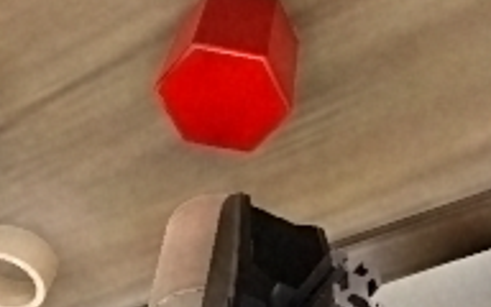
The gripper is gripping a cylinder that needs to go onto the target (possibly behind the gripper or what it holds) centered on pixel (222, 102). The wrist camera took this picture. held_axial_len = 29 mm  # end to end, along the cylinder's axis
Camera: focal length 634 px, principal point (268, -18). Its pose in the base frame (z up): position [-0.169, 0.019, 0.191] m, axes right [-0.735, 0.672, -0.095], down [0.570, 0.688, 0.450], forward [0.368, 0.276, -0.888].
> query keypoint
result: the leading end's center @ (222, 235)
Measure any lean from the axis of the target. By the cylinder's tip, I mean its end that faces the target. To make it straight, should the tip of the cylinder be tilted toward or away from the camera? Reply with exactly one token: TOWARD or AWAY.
TOWARD
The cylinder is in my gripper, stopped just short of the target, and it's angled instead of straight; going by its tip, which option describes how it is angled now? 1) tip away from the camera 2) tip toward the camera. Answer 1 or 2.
1
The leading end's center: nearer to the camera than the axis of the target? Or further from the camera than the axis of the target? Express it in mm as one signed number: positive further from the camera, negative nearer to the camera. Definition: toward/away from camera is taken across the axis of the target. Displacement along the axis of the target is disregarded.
+13.1
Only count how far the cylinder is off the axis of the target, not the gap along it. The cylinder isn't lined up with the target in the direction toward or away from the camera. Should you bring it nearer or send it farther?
Nearer
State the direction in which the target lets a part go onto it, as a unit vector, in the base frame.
[0.00, 0.00, -1.00]
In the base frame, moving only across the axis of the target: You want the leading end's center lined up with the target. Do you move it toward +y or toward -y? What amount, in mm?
-y, 14.2 mm
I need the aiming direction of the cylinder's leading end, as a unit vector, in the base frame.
[0.09, 0.00, -1.00]
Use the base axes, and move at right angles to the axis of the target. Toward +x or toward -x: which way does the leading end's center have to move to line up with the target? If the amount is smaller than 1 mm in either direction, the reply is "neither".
-x
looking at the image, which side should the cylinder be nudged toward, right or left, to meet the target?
left
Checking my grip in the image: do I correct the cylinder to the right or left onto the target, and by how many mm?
Left, 8.0 mm
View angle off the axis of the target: 39°
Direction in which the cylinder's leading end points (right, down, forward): [0.03, -0.40, 0.92]
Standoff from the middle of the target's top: 36.2 mm
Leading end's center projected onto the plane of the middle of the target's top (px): (240, 140)
